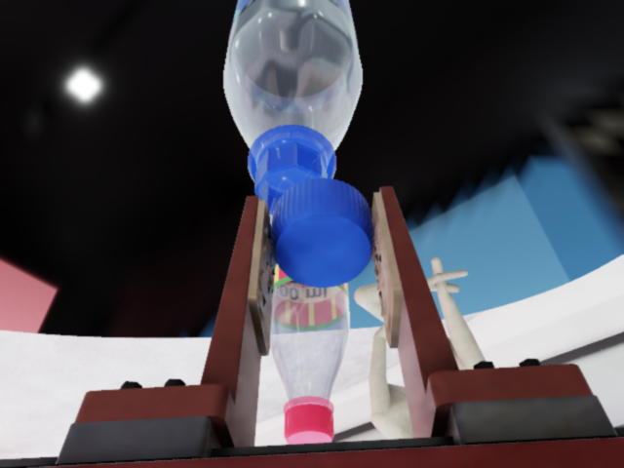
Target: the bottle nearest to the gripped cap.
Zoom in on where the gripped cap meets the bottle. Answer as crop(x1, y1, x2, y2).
crop(200, 110, 400, 310)
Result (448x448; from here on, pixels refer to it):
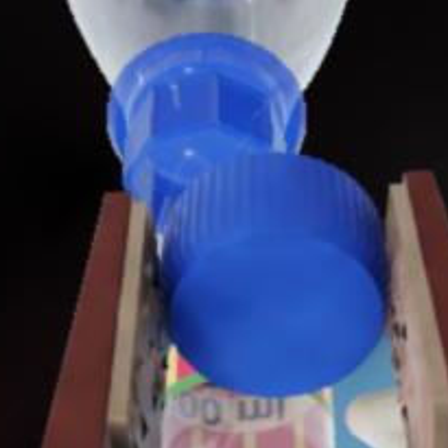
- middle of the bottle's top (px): [206, 187]
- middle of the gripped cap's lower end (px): [273, 246]
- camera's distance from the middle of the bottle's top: 16.2 cm
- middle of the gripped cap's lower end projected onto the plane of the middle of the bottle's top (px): [269, 175]
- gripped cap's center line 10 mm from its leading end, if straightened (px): [276, 297]
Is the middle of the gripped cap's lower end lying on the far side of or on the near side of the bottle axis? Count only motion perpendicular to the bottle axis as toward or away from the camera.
near side
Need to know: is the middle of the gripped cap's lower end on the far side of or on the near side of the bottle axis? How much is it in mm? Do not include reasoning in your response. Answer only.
near side, 2.1 mm
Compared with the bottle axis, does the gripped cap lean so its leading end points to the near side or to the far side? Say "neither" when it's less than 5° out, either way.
far side
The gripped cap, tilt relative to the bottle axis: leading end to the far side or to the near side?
far side
